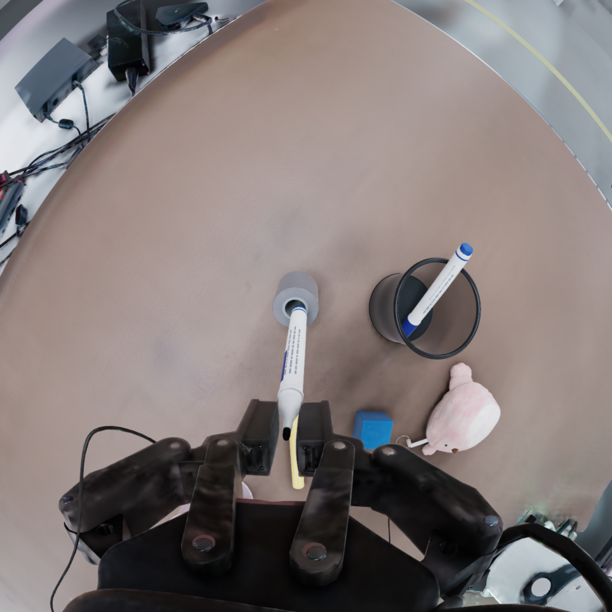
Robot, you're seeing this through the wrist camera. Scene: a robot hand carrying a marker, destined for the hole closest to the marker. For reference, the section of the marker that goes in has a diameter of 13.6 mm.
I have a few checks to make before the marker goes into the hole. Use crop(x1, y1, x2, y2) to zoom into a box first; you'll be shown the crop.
crop(240, 250, 340, 350)
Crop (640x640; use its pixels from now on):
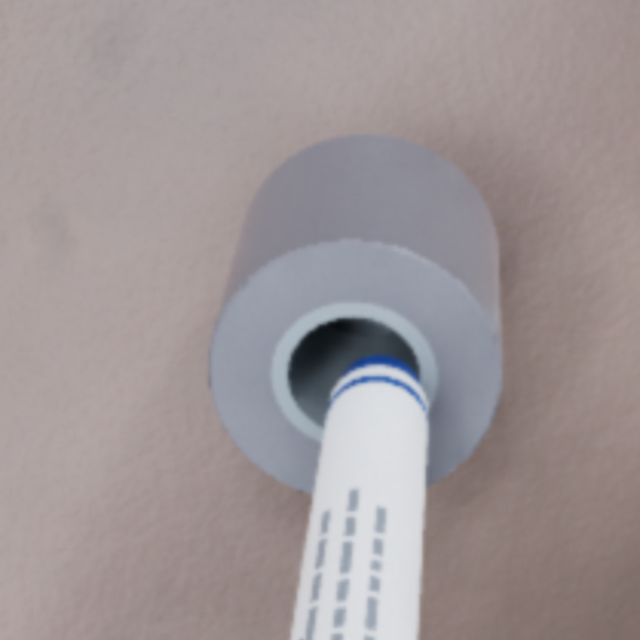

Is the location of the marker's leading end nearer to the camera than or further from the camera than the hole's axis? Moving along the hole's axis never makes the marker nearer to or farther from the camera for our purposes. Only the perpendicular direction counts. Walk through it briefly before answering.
Leading end at [380, 391], hole at [354, 377]
Gap along the axis ≈ 0.2 mm
Pushed straight in, it lands at [380, 391]
Its miss has a component of 11.0 px further from the camera
Scale that way ≈ 6.51 px/mm
Offset = 11.0 / 6.51 = 1.7 mm
Answer: further
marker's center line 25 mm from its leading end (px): [370, 483]
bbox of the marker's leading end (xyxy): [338, 354, 422, 428]
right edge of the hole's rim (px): [420, 384]
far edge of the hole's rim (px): [348, 435]
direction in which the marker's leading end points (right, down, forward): [0.03, -0.45, 0.89]
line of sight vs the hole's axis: 28 degrees
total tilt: 1 degree
